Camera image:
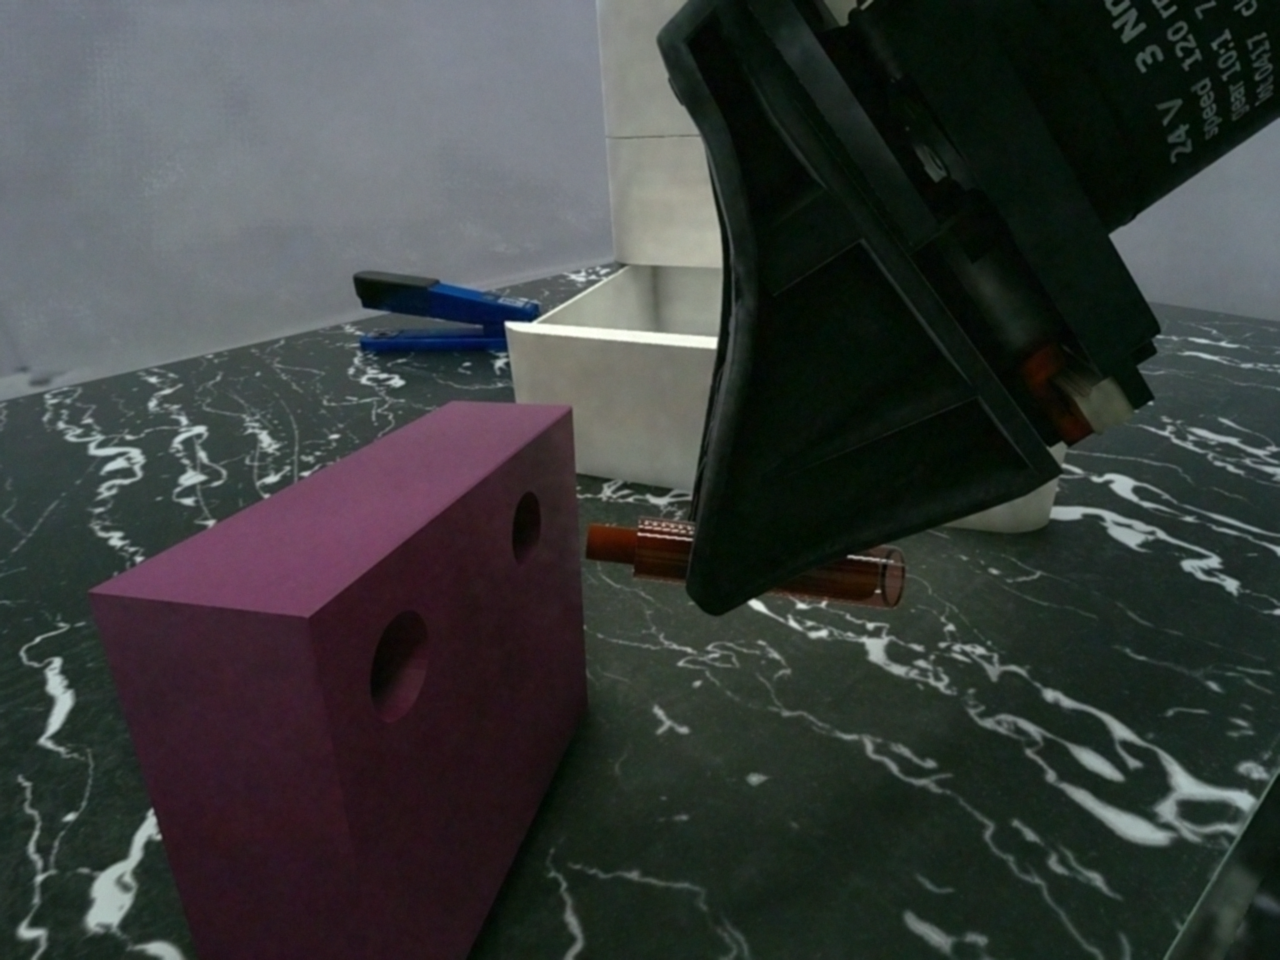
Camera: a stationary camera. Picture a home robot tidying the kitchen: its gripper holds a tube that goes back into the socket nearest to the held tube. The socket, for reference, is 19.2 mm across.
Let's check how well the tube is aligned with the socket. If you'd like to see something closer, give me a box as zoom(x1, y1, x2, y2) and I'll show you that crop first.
zoom(470, 370, 760, 660)
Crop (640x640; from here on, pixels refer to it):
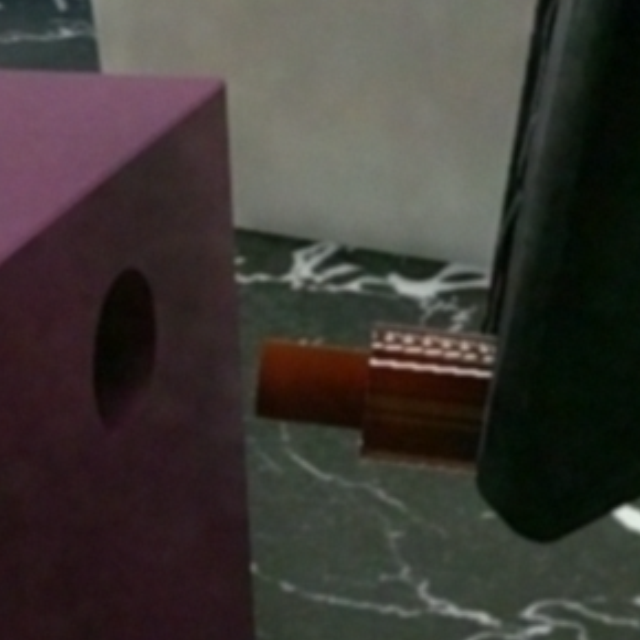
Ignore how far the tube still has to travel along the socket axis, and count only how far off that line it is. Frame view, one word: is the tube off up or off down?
down
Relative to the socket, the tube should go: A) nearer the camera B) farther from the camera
A
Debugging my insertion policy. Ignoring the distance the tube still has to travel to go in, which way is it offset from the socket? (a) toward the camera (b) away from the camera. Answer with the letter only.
b
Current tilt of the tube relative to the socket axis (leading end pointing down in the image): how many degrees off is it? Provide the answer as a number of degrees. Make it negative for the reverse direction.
-2
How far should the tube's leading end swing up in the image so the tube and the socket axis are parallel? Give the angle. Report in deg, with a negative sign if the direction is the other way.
-2
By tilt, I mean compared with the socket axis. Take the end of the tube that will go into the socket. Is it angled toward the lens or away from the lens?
Toward the lens
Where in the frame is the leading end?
[260, 378]
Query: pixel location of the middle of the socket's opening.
[126, 352]
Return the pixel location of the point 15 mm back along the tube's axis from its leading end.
[391, 393]
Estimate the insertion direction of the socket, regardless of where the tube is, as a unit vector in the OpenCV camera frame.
[-0.97, -0.06, 0.22]
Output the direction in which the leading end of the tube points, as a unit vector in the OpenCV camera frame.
[-0.99, -0.12, 0.00]
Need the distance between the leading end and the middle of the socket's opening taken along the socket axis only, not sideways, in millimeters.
15.1
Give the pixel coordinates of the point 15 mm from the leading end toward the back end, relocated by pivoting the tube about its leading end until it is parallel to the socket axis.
[389, 388]
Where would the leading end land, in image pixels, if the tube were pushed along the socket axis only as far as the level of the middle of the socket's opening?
[134, 367]
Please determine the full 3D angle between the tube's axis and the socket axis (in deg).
13
